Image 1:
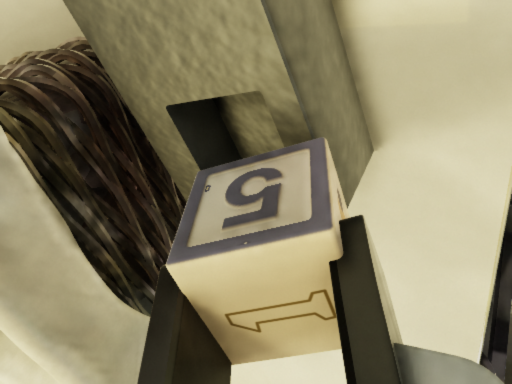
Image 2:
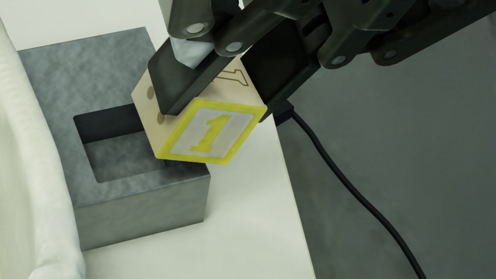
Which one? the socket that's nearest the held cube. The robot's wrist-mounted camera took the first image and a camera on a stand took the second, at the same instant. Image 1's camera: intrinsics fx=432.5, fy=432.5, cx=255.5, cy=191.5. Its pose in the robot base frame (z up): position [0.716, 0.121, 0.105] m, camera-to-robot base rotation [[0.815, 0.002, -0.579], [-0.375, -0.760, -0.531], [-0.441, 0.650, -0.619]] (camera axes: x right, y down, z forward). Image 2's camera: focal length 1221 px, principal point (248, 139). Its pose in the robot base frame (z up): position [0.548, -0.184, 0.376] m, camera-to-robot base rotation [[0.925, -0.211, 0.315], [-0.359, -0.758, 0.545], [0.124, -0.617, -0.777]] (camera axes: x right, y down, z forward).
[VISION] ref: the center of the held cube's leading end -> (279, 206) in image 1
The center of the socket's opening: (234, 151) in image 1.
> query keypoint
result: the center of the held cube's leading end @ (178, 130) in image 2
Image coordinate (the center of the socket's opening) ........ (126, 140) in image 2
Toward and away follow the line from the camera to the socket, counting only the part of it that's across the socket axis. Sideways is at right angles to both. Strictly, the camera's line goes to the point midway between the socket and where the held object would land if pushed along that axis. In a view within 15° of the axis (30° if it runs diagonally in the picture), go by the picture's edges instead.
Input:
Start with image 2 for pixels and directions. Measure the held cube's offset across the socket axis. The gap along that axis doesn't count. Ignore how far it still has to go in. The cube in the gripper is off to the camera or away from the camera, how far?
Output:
To the camera, 2.2 mm.
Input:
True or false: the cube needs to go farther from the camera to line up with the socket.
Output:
True
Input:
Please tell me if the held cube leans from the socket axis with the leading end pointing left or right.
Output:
Left
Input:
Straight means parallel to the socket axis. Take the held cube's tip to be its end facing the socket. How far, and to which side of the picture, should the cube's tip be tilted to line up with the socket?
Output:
22° to the right
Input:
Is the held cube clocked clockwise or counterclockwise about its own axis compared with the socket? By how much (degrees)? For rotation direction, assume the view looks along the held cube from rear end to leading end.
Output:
Clockwise, 2°
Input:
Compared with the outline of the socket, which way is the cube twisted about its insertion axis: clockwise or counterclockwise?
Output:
It's twisted clockwise.
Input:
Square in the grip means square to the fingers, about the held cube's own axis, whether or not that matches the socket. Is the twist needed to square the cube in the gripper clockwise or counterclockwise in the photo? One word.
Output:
counterclockwise
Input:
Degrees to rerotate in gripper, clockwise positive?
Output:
-2°
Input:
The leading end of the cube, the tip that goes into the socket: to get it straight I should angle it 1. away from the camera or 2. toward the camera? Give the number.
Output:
1
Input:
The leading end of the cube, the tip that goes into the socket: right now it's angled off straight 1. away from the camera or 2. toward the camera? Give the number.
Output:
2
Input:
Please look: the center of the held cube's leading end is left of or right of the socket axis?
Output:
Right
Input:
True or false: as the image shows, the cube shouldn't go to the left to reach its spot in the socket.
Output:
False
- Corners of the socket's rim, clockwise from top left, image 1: (164, 105), (260, 90), (305, 196), (214, 195)
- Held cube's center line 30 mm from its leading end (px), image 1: (274, 306)
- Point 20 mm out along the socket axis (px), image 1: (194, 201)
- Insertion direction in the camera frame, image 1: [0.44, -0.65, 0.62]
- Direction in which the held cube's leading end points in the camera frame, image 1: [0.07, -0.58, 0.81]
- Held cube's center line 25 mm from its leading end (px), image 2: (211, 81)
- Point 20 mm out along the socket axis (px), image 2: (129, 104)
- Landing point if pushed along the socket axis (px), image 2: (176, 149)
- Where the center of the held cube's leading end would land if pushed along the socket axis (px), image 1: (297, 176)
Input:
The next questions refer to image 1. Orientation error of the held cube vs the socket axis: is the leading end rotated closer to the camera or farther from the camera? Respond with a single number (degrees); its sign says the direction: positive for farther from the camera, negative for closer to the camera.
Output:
+20
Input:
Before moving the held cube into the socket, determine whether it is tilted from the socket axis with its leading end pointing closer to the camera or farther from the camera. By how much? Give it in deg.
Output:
Farther, 20°
